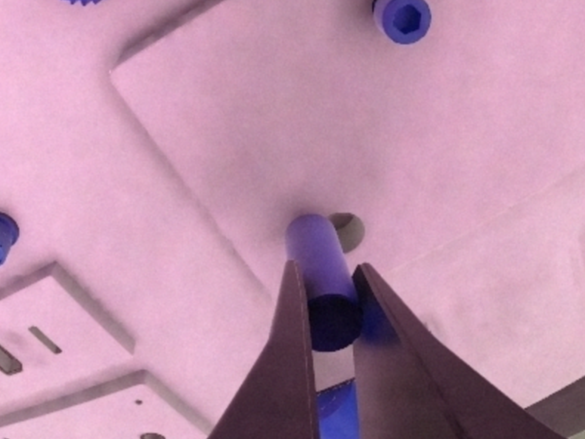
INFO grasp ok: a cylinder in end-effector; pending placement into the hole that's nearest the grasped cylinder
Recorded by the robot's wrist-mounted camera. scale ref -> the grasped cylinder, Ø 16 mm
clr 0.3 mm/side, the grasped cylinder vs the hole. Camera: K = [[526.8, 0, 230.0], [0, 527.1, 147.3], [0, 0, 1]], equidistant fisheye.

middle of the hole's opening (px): (338, 234)
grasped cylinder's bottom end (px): (310, 237)
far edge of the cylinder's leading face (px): (316, 259)
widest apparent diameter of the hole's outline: 53 px
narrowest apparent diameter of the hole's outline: 41 px
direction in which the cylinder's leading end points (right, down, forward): [0.05, -0.24, 0.97]
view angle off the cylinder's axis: 25°
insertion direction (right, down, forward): [-0.02, -0.45, 0.89]
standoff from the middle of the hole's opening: 5 mm
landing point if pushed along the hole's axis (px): (307, 227)
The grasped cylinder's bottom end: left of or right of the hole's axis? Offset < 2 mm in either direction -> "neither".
left
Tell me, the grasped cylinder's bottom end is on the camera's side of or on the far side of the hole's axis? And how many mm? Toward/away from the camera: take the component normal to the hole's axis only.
camera's side, 6 mm
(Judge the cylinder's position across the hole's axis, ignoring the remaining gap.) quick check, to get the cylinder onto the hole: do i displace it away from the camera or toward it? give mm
away from the camera, 6 mm
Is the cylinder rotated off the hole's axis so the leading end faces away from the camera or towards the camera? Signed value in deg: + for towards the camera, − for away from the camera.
-13
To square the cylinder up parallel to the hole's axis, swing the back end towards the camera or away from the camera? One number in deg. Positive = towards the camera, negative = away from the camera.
-13
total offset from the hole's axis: 11 mm
